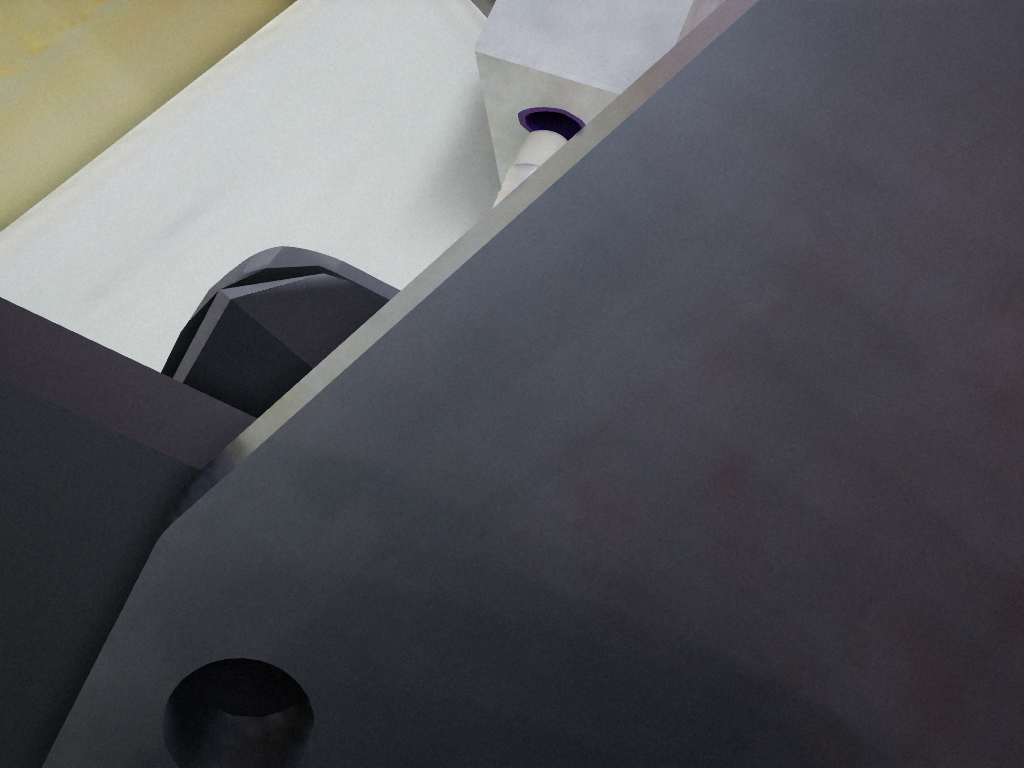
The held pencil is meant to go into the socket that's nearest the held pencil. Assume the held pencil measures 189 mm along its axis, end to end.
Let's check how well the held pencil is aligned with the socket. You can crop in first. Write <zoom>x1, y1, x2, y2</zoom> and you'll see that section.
<zoom>510, 80, 630, 200</zoom>
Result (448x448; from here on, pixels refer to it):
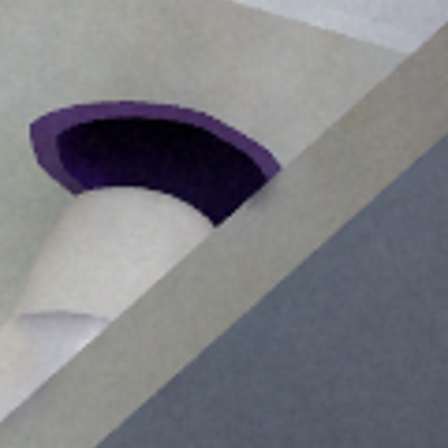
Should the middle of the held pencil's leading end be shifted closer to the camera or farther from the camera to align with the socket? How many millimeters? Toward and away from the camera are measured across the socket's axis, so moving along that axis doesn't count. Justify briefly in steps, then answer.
Leading end at (155, 230), socket at (175, 184)
Gap along the axis ≈ 0.6 mm
Pushed straight in, it lands at (161, 216)
Its miss has a component of 34.9 px farther from the camera
Scale that way ≈ 13.36 px/mm
Offset = 34.9 / 13.36 = 2.6 mm
Answer: 2.6 mm closer
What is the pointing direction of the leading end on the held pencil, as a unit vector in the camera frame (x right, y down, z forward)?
[0.37, -0.88, 0.29]
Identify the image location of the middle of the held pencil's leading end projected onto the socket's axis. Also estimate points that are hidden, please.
(169, 198)
